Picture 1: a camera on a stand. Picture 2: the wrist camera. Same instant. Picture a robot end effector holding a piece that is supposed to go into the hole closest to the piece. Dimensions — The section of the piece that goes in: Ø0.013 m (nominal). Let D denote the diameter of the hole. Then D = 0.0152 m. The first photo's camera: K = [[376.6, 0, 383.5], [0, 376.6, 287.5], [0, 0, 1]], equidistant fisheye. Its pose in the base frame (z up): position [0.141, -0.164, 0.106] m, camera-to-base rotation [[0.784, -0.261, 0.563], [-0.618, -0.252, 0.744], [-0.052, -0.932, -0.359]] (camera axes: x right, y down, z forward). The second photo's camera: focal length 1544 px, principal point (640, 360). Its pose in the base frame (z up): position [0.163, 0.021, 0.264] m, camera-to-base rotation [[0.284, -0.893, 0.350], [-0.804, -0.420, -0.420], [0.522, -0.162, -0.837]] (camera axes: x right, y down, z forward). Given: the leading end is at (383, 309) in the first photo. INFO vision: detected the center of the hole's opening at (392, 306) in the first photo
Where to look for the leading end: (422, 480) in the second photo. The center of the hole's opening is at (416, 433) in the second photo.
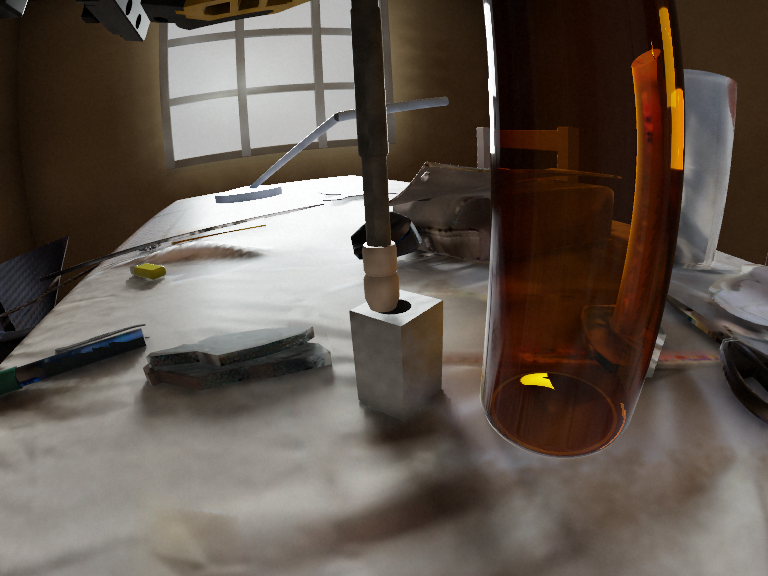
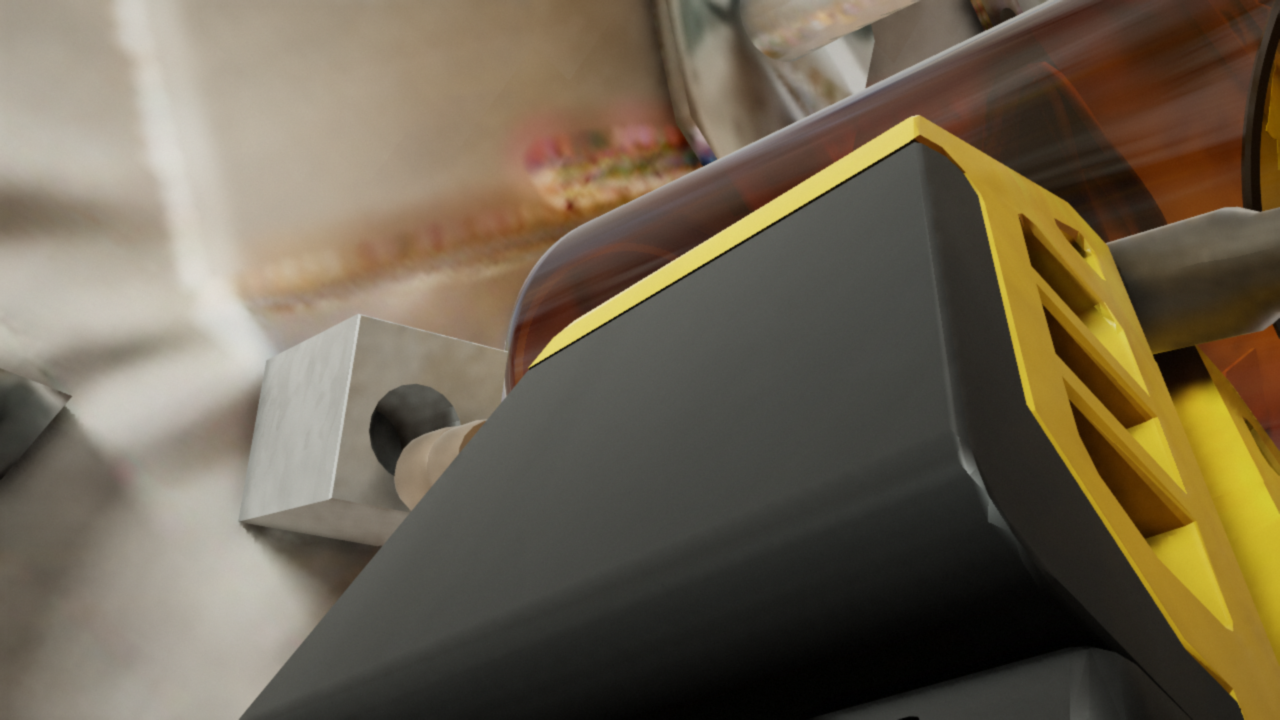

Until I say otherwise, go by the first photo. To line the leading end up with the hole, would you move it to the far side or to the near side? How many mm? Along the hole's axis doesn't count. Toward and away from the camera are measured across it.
far side, 6 mm
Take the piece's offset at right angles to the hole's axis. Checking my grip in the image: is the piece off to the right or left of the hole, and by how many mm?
Left, 4 mm
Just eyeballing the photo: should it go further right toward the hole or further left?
It should go further right.
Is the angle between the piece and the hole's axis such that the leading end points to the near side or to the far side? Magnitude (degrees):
0°
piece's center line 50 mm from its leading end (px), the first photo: (375, 175)
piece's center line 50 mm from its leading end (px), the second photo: (581, 439)
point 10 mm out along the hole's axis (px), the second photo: (443, 424)
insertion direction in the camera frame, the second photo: [-0.52, 0.16, 0.84]
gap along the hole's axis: 2 mm
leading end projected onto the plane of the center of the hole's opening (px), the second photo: (417, 481)
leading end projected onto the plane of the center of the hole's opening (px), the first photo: (383, 313)
